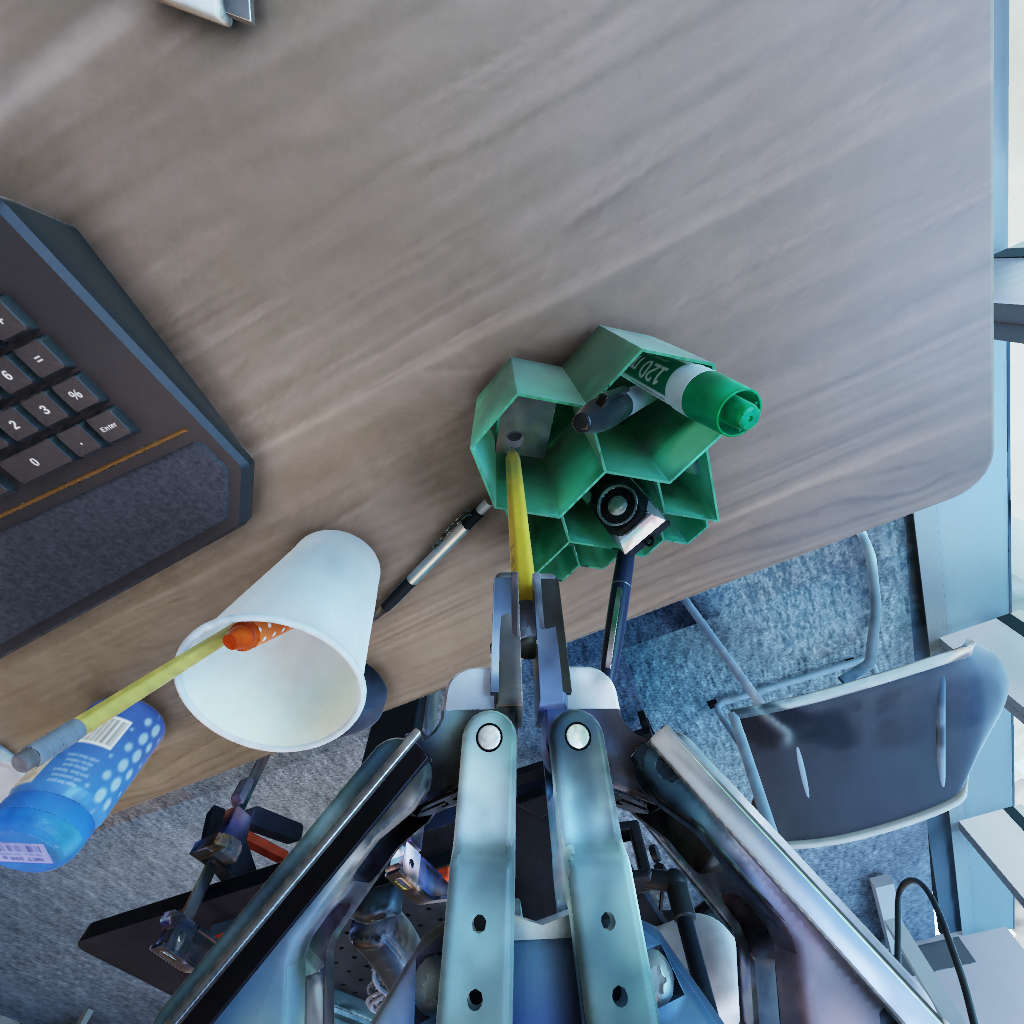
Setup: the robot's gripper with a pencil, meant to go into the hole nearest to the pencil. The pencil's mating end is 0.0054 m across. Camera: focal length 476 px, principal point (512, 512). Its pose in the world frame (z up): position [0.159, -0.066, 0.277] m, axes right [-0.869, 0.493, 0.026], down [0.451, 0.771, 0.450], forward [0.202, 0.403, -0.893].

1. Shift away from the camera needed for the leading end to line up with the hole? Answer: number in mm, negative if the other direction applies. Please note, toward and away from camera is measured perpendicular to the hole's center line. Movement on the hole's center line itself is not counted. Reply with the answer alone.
-4

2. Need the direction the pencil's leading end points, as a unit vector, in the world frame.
[0.00, -0.02, -1.00]

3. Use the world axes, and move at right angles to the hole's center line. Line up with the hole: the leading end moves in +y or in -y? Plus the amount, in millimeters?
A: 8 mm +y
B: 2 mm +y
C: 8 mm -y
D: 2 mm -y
D

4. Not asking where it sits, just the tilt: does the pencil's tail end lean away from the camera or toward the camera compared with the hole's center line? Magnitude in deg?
away, 1°

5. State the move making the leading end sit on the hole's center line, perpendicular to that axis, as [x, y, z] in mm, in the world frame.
[-3.3, -2.5, 0.0]

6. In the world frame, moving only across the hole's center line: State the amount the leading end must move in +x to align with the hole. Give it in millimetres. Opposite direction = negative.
-3

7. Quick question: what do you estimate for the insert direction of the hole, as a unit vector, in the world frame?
[0.00, 0.00, -1.00]
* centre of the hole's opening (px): (514, 439)
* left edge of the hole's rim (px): (505, 440)
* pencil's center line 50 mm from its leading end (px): (515, 486)
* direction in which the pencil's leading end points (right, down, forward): [-0.03, -0.46, 0.89]
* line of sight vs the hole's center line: 18°
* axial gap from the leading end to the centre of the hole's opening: 2 mm
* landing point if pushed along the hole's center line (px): (511, 445)
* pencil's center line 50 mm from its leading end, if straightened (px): (514, 484)
